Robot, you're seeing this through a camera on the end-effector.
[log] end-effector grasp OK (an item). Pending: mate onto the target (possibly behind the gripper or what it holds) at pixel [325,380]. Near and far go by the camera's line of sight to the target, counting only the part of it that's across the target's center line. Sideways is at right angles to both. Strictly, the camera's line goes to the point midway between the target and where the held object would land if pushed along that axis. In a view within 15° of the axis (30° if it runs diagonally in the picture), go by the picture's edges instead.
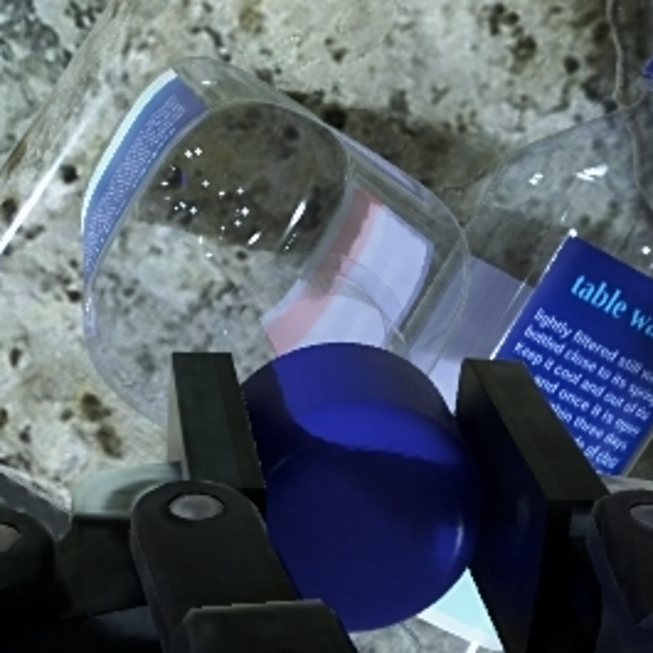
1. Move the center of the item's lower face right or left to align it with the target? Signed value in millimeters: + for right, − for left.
+4.1
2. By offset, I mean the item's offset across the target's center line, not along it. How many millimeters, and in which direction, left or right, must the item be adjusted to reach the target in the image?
4.1 mm, right
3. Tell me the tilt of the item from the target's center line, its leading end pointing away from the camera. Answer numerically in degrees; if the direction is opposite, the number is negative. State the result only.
-6
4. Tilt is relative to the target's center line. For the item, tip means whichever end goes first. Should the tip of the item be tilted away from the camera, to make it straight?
Yes
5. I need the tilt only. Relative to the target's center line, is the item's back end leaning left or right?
left
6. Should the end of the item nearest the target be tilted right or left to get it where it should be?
left
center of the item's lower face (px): [331, 453]
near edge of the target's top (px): [284, 306]
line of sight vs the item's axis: 30°
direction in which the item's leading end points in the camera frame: [-0.03, -0.40, 0.91]
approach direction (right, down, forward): [-0.05, -0.28, 0.96]
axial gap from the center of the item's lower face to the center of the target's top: 25.0 mm
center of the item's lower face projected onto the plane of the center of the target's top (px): [299, 392]
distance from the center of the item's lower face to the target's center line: 4.1 mm
